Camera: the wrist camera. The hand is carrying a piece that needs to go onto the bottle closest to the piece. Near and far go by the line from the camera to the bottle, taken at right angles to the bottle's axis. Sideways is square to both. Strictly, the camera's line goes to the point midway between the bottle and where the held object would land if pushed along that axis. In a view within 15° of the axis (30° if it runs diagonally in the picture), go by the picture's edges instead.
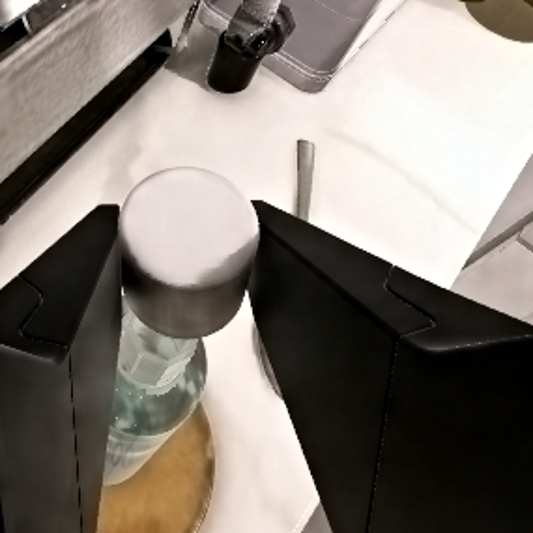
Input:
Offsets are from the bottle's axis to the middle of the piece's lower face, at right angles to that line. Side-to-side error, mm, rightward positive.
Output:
-1.5 mm

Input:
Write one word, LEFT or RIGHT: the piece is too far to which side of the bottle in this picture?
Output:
LEFT

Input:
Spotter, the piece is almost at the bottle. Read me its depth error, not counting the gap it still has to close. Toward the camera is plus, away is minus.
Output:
+3.7 mm

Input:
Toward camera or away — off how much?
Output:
3.7 mm toward the camera.

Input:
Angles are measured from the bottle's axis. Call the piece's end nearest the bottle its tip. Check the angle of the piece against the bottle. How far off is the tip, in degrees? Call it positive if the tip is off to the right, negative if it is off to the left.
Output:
+9°
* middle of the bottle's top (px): [164, 327]
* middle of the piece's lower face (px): [182, 278]
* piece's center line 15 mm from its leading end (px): [186, 240]
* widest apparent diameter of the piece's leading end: 125 px
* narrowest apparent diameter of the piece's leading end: 114 px
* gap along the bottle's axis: 34.8 mm
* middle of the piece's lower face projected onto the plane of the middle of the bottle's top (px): [151, 337]
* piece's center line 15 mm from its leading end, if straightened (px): [202, 242]
